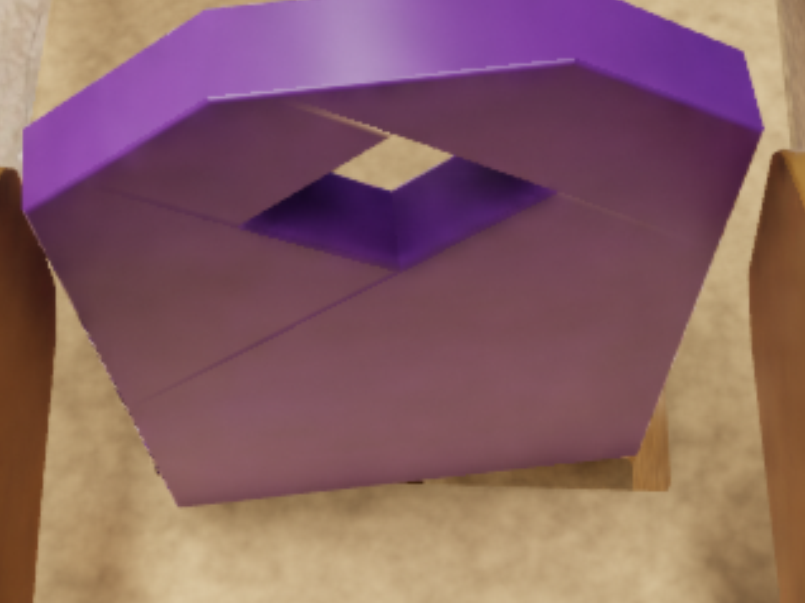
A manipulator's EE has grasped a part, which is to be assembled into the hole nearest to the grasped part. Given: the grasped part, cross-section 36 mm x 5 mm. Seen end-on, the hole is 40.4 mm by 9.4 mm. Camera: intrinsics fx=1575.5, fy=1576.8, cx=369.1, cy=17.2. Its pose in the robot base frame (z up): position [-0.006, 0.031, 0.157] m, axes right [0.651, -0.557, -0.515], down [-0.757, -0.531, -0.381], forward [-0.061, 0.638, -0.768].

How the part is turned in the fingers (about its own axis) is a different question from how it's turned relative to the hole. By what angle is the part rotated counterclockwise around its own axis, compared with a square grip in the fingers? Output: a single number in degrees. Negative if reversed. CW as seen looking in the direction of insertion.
7
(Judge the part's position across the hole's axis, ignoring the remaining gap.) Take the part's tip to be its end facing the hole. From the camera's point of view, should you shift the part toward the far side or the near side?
The far side
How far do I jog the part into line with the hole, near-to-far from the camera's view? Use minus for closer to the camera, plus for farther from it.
+2 mm
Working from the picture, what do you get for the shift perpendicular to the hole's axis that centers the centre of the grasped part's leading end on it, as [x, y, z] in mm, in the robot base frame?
[1.9, 1.7, -0.4]
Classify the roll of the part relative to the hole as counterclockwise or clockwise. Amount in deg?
8° counterclockwise
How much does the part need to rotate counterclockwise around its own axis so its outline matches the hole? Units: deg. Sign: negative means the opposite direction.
-8
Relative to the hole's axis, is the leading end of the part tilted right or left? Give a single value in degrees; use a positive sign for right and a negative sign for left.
-1
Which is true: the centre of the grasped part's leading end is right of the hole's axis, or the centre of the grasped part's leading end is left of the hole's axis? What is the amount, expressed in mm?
1 mm left
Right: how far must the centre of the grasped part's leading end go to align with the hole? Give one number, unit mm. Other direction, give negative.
1
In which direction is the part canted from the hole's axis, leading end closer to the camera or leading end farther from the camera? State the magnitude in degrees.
1° closer
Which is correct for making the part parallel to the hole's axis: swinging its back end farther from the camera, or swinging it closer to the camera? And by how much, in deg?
1° closer
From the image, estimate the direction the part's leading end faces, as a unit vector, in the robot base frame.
[-0.43, 0.25, -0.87]
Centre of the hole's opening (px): (411, 423)
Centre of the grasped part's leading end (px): (405, 450)
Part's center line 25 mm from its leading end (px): (399, 337)
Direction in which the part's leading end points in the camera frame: [0.03, 0.52, 0.85]
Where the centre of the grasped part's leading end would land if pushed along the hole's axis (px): (405, 455)
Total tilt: 1°
